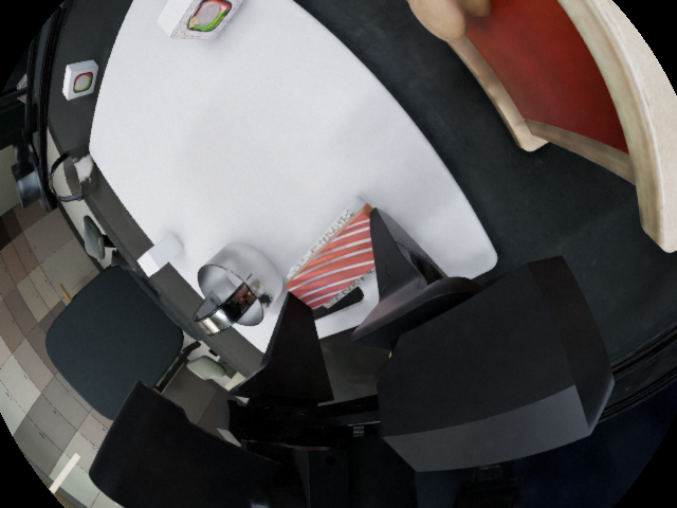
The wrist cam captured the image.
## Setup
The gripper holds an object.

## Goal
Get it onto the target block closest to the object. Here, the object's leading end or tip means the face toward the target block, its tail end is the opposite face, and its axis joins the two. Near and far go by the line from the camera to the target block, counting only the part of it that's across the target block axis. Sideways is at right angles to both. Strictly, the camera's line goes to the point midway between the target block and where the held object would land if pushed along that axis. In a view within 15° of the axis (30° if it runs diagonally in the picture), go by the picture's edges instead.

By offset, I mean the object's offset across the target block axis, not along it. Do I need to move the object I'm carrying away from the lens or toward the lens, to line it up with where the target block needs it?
I need to move it away from the lens.

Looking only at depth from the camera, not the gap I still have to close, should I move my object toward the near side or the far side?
Toward the far side.

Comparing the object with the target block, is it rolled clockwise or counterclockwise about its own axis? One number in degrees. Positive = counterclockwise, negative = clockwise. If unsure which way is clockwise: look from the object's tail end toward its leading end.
-2
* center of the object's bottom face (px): (339, 258)
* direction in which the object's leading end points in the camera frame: [0.26, -0.57, 0.78]
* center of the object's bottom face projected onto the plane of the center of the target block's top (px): (341, 255)

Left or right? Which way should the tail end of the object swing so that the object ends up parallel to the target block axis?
left

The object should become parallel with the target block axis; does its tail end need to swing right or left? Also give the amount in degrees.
left, 2 degrees
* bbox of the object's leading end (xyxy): [291, 201, 403, 299]
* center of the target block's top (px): (336, 266)
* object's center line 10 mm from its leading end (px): (335, 269)
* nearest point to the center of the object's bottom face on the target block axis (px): (334, 269)
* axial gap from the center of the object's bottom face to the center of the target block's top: 2.5 mm
